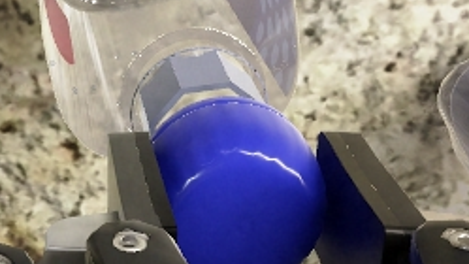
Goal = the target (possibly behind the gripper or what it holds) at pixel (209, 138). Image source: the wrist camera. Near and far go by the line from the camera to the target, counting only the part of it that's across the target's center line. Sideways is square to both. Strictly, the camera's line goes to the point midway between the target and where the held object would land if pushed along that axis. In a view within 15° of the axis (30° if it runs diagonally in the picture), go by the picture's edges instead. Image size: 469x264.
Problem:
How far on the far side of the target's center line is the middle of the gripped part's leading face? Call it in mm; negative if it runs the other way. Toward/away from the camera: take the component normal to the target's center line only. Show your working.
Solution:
Leading end at (220, 170), target at (209, 138)
Gap along the axis ≈ 21.8 mm
Pushed straight on, it lands at (200, 118)
Its miss has a component of 22.2 px nearer to the camera
Scale that way ≈ 4.24 px/mm
Offset = 22.2 / 4.24 = 5.2 mm
So: -5.2
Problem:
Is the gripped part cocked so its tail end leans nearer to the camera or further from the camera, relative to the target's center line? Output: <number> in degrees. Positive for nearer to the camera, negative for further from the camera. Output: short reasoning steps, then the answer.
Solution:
Leading end at (220, 170)
20 mm back along its center line: (242, 225)
If it were straight, that would be at (243, 229)
The difference has a component of 3.9 px nearer to the camera
At about 5.0 px/mm, that's 3.9 / 5.0 = 0.8 mm
Its tail end leans asin(0.8 / 20) = 2° that way, so its leading end points further from the camera
So: 2
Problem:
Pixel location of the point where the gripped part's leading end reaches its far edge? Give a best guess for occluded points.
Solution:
(246, 236)
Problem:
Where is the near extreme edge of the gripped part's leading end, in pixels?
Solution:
(193, 99)
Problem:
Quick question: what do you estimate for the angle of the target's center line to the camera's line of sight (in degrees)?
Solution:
30
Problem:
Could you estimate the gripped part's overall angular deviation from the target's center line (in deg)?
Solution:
2
